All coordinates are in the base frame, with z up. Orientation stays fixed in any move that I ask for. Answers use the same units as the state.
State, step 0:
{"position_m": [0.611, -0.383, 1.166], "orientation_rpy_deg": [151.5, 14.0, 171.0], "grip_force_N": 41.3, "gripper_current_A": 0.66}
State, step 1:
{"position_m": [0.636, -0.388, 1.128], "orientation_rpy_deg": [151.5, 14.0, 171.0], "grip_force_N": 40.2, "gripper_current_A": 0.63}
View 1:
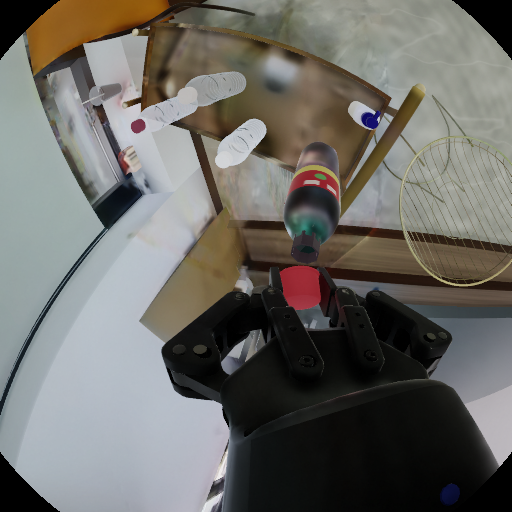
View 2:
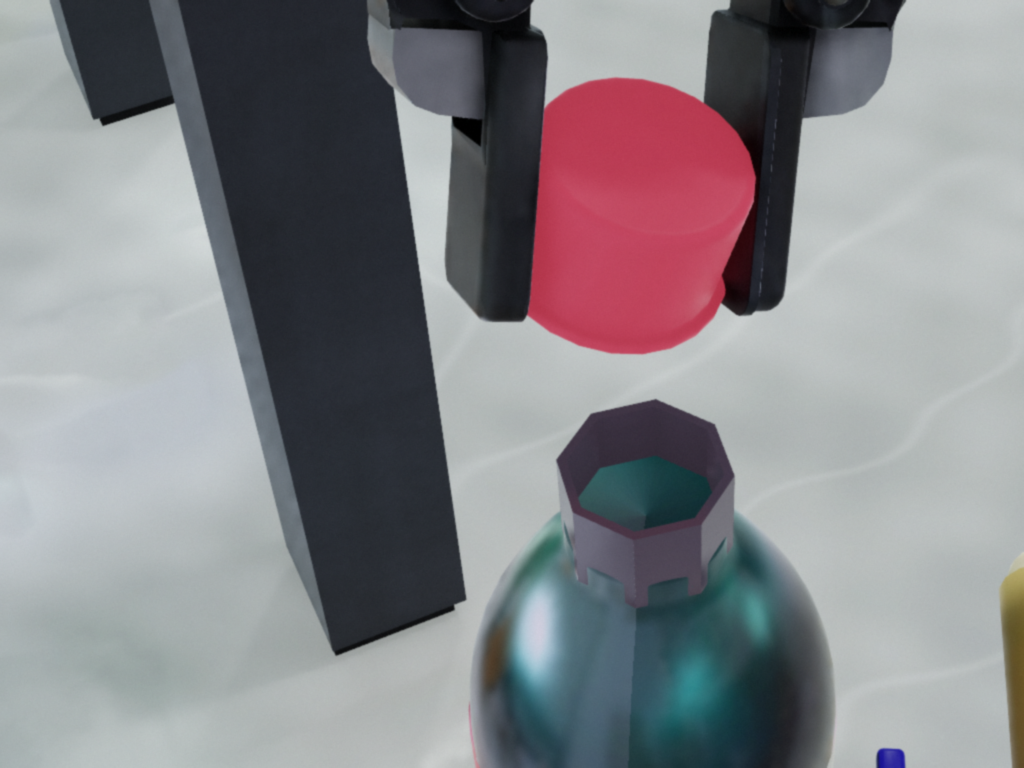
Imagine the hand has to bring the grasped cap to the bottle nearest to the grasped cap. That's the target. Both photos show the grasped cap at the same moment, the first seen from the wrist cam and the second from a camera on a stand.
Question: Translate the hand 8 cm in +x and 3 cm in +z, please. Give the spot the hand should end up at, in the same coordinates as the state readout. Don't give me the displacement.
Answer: [0.716, -0.388, 1.158]
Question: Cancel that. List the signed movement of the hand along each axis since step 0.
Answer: [0.025, -0.005, -0.038]
